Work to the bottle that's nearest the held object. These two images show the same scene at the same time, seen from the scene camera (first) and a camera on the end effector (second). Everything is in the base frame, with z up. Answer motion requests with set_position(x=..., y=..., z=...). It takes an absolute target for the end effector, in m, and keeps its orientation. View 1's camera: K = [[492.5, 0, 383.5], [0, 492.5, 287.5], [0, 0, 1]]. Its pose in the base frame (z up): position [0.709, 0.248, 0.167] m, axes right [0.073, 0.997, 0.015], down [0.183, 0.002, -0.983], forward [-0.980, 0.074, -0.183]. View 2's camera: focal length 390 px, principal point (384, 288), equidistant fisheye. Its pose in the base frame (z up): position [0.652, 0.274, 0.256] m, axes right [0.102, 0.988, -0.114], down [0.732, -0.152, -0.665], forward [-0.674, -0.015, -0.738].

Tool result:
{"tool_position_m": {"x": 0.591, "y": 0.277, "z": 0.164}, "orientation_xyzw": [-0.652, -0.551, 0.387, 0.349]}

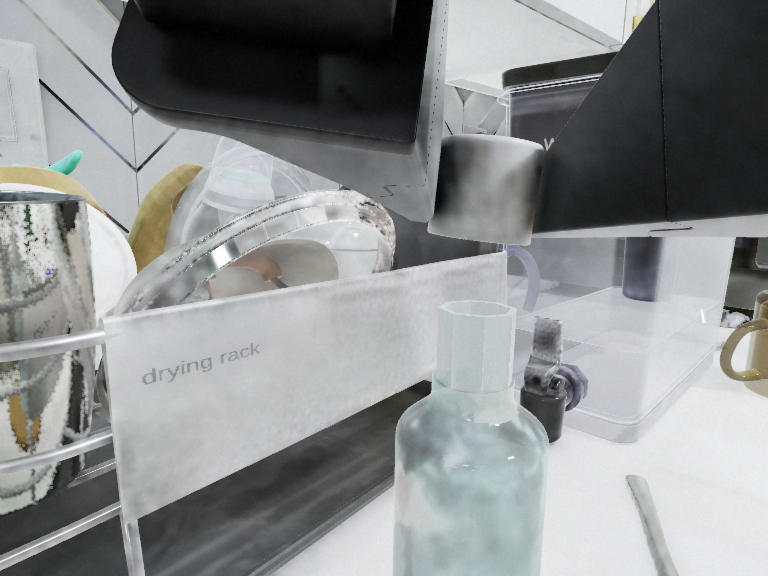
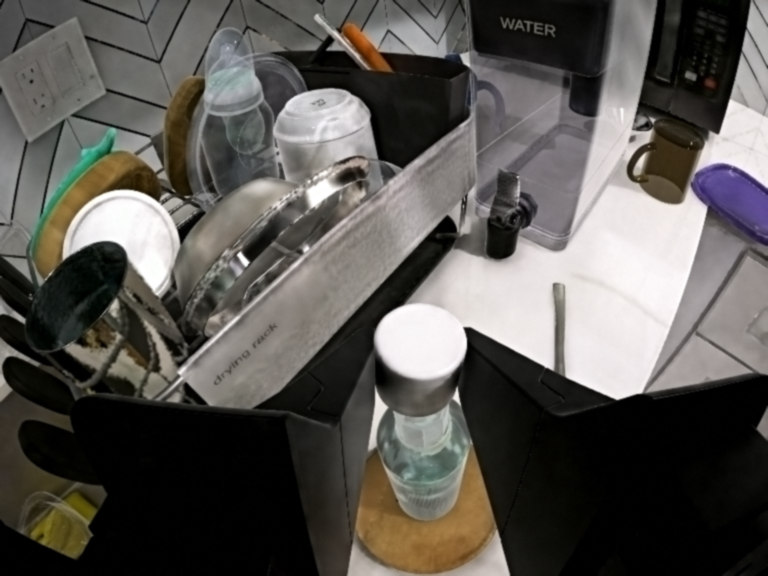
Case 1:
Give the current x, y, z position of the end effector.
{"x": 0.591, "y": 0.277, "z": 0.164}
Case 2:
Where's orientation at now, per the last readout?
[-0.652, -0.551, 0.387, 0.349]
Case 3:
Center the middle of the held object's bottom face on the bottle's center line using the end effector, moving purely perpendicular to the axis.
set_position(x=0.591, y=0.278, z=0.164)
